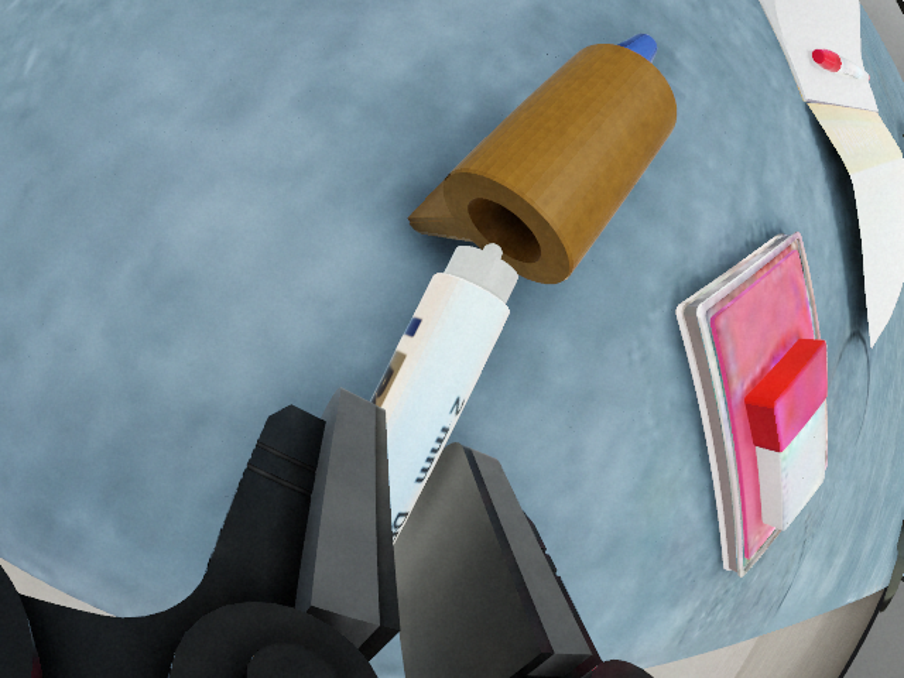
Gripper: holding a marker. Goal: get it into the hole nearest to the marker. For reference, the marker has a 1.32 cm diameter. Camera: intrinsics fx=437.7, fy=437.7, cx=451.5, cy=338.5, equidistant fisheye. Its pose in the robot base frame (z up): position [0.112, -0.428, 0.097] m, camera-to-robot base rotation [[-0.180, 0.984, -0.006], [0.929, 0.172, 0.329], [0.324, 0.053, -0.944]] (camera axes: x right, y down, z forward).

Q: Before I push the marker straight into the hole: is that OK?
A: No. Tilt the marker's rear end 13 deg left and 3 deg to the near side, pivoting on its leading end. Then slide it straight in.
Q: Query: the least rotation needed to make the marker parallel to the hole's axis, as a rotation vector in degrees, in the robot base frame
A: [0, 0, -13]
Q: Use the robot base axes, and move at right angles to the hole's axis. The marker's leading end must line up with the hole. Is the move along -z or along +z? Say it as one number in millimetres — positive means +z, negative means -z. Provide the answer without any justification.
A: -0.1
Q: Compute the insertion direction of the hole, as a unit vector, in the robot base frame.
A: [-0.87, 0.50, 0.00]
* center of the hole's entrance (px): (503, 231)
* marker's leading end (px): (496, 244)
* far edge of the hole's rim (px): (492, 245)
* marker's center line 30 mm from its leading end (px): (411, 415)
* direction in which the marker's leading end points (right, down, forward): [0.44, -0.89, 0.10]
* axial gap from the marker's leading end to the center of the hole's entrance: 2.6 mm
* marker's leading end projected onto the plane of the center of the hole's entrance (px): (505, 233)
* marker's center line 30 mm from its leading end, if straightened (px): (374, 392)
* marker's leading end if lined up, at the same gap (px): (494, 242)
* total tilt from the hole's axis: 13 deg
